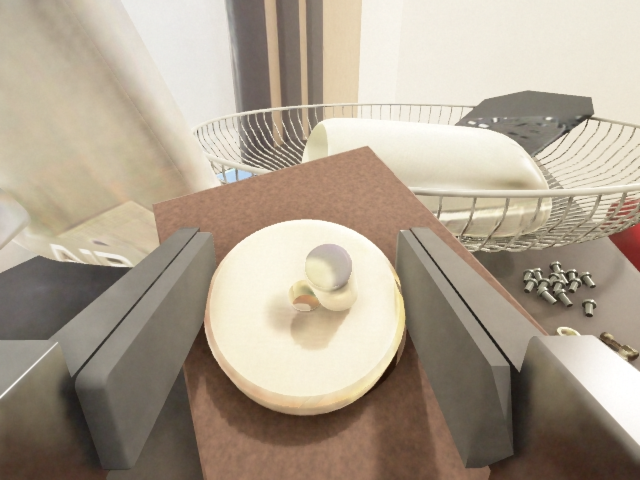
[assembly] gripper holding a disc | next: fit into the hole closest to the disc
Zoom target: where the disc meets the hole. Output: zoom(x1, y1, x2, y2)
zoom(90, 90, 480, 480)
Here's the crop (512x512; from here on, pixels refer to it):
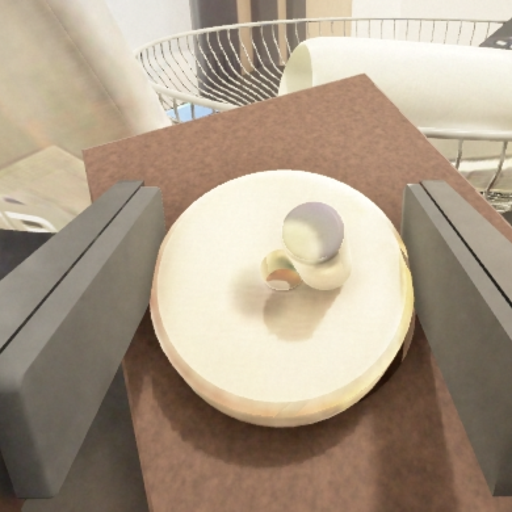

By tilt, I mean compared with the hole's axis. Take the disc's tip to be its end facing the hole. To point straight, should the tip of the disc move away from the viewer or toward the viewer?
toward

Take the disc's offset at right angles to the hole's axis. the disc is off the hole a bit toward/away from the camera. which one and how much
toward, 3 mm

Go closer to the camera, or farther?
Farther.

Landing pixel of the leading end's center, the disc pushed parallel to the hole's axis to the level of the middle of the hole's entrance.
(284, 313)

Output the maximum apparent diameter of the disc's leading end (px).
234 px

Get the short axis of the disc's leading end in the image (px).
223 px

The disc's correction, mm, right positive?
3 mm

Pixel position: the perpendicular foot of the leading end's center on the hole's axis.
(302, 283)

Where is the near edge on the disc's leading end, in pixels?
(287, 428)

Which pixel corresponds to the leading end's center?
(283, 299)

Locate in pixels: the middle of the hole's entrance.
(302, 297)

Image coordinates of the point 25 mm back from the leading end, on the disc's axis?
(281, 226)

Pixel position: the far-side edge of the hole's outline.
(298, 211)

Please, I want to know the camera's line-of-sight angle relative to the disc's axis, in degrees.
22°

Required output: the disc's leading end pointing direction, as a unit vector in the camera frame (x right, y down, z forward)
[-0.02, 0.57, 0.82]

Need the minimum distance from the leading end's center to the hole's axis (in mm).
5 mm
